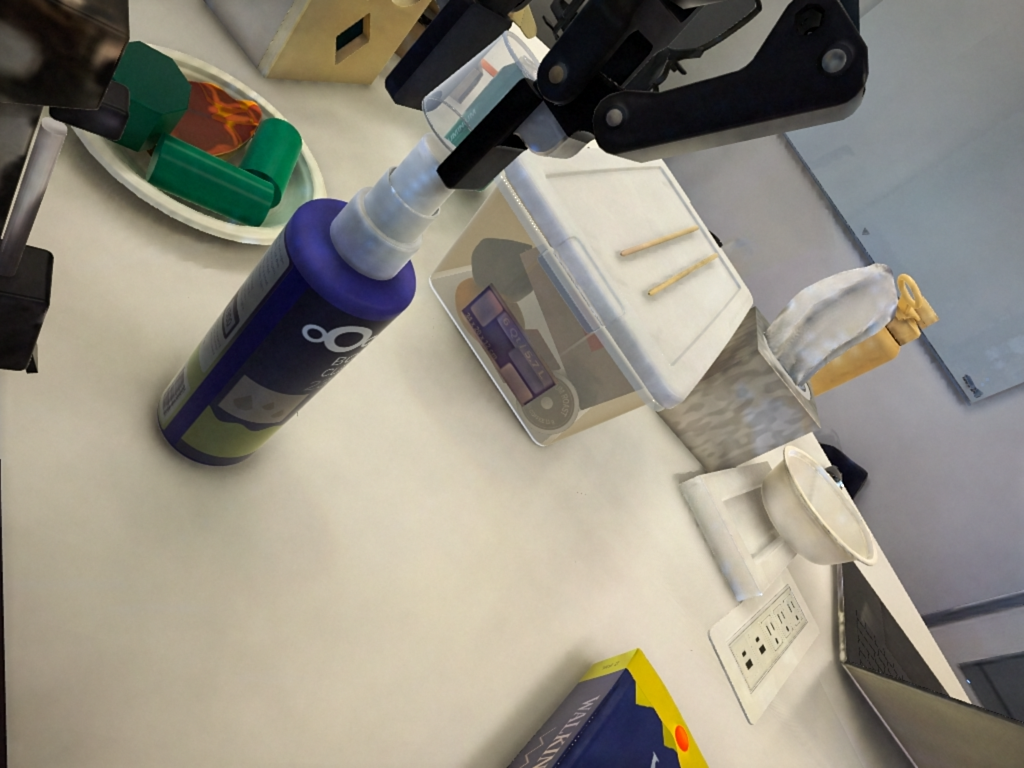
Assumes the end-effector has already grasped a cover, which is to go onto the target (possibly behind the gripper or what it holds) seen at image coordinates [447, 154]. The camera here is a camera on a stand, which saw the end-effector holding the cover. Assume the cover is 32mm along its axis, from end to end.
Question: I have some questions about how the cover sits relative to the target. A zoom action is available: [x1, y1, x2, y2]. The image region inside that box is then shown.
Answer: [400, 10, 600, 210]
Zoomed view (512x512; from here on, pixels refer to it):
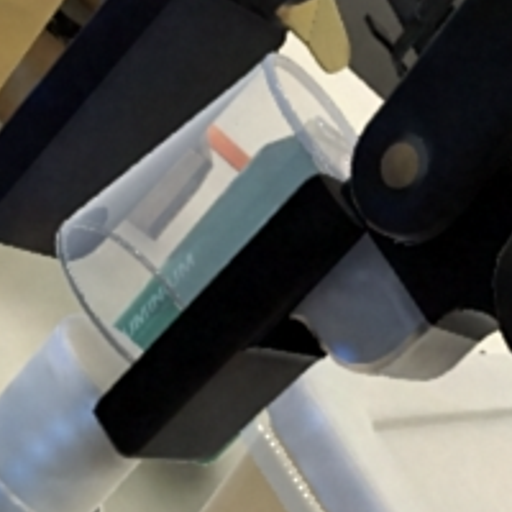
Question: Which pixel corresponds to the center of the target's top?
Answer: (122, 368)
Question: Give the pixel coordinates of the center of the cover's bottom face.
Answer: (137, 313)
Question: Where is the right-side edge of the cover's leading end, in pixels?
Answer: (208, 396)
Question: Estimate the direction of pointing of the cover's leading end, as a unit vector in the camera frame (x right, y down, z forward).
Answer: [-0.73, 0.44, 0.53]
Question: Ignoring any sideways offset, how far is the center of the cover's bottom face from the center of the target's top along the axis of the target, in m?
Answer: 0.0035 m
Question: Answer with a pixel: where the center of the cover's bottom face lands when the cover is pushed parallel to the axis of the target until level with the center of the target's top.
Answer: (119, 333)
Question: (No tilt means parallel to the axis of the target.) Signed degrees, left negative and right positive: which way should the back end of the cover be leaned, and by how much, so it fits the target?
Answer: -4°
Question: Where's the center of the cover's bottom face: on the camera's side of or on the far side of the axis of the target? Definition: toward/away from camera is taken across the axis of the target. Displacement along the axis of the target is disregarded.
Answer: Far side
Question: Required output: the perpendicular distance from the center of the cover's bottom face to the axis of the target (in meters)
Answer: 0.0074
